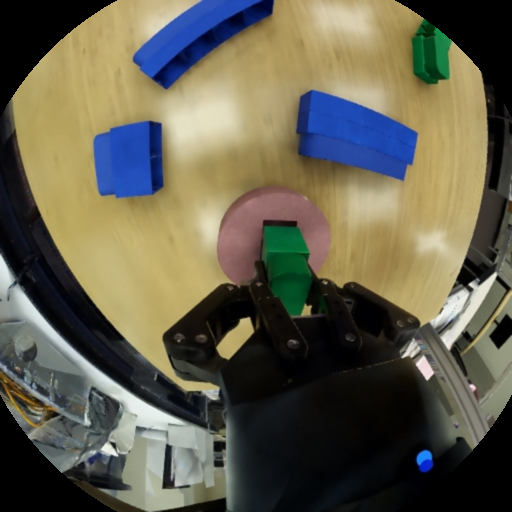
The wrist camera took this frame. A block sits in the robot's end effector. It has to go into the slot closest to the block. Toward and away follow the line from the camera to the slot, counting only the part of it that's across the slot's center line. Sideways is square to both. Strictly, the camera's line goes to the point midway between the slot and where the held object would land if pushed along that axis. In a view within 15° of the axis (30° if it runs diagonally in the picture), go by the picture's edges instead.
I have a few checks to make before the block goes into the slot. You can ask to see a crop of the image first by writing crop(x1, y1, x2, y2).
crop(220, 180, 360, 320)
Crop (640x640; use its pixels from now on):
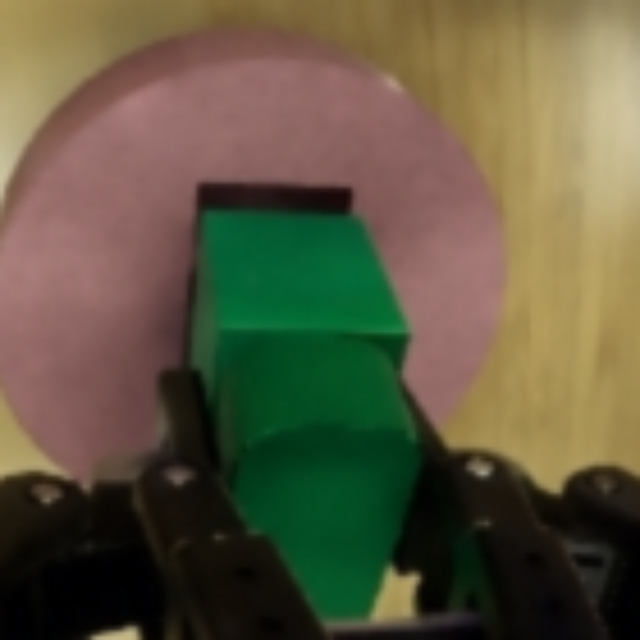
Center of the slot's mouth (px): x=259, y=324
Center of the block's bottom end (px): x=266, y=346
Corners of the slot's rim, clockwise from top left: x=197, y=181, x=354, y=187, x=308, y=441, x=173, y=444
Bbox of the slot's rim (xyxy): [173, 181, 354, 444]
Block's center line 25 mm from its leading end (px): x=282, y=426
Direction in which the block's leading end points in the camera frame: [-0.03, -0.60, 0.80]
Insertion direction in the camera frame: [-0.11, -0.53, 0.84]
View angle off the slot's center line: 33°
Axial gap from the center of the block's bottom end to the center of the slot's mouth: 6 mm
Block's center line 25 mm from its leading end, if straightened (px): x=293, y=417
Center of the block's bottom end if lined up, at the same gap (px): x=264, y=338
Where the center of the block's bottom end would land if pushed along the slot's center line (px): x=260, y=331
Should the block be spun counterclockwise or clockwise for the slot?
Clockwise
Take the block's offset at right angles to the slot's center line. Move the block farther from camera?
No
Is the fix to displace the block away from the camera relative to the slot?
No
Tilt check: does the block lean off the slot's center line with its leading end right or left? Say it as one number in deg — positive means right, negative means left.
+6
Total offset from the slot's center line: 2 mm
